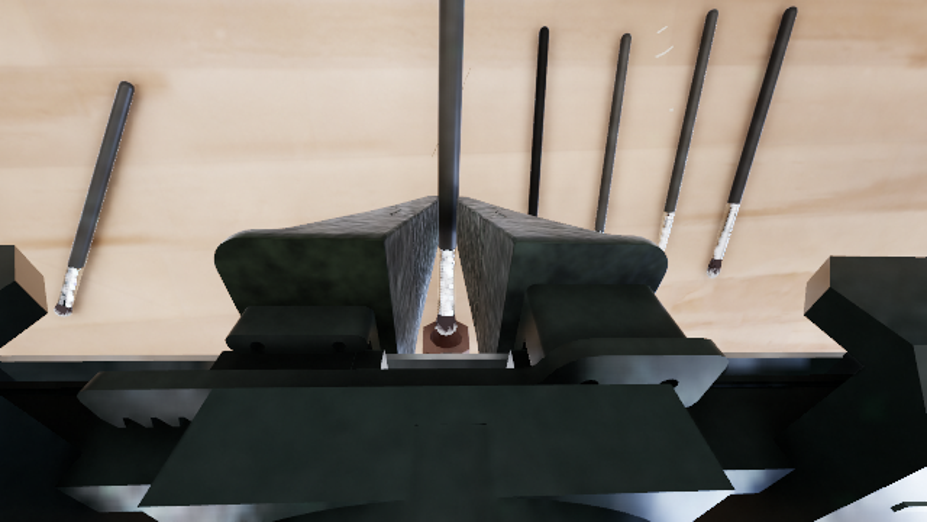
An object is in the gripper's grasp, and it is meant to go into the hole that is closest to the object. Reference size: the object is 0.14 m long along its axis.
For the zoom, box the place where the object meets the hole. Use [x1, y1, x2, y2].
[380, 270, 530, 420]
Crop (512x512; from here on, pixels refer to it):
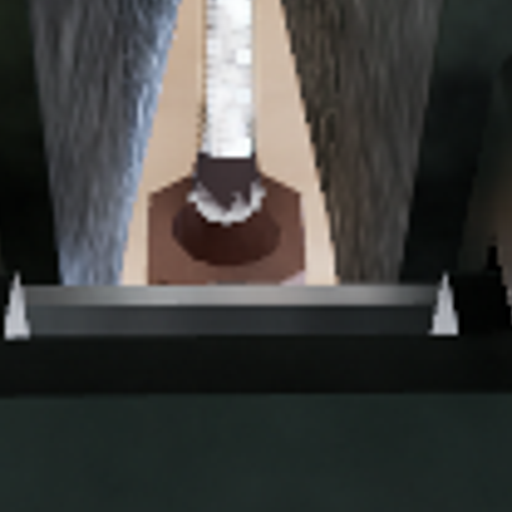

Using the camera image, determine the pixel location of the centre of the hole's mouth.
(226, 230)

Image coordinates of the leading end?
(226, 220)

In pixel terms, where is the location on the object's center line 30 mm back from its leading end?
(229, 65)

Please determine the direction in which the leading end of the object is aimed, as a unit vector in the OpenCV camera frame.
[-0.04, 0.81, 0.59]

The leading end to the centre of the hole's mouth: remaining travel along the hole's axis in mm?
2.0 mm

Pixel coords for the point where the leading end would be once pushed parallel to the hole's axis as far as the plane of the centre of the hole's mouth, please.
(226, 227)

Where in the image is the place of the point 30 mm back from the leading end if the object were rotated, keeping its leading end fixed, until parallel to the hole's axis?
(228, 93)

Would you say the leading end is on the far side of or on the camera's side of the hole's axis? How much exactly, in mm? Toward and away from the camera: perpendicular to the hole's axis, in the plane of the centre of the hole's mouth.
far side, 0.6 mm

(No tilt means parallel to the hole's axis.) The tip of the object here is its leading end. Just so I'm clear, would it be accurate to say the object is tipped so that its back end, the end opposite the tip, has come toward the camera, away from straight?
No

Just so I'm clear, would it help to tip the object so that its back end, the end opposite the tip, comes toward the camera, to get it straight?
Yes
